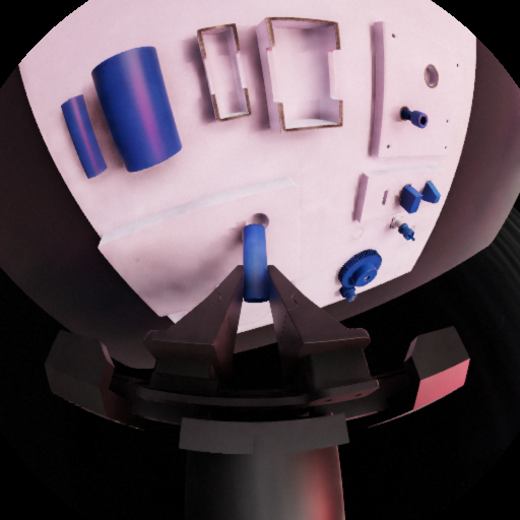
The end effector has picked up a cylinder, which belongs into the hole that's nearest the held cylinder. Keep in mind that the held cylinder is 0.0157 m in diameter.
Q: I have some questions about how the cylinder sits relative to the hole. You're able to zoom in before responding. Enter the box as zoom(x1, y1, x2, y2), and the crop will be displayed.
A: zoom(190, 190, 330, 330)
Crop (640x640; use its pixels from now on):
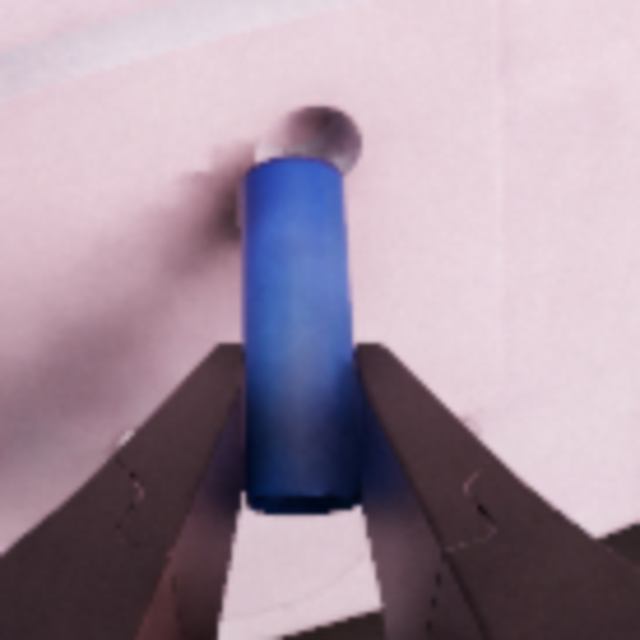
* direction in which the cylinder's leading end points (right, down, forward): [-0.04, -0.93, 0.37]
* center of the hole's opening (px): (309, 152)
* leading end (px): (292, 179)

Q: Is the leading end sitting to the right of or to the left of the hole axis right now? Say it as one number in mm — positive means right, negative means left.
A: -4.0

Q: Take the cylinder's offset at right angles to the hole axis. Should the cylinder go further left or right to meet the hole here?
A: right
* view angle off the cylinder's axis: 60.1 degrees

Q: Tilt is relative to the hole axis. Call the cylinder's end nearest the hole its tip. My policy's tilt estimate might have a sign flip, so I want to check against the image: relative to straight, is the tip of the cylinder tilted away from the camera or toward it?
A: The tip is tilted toward the camera.

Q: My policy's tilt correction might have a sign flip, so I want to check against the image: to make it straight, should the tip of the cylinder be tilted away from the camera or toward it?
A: The tip should be tilted away from the camera.
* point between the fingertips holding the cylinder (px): (308, 360)

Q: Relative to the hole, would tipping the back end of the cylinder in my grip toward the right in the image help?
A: Yes

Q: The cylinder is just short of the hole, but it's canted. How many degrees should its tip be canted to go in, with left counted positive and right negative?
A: +16.8°
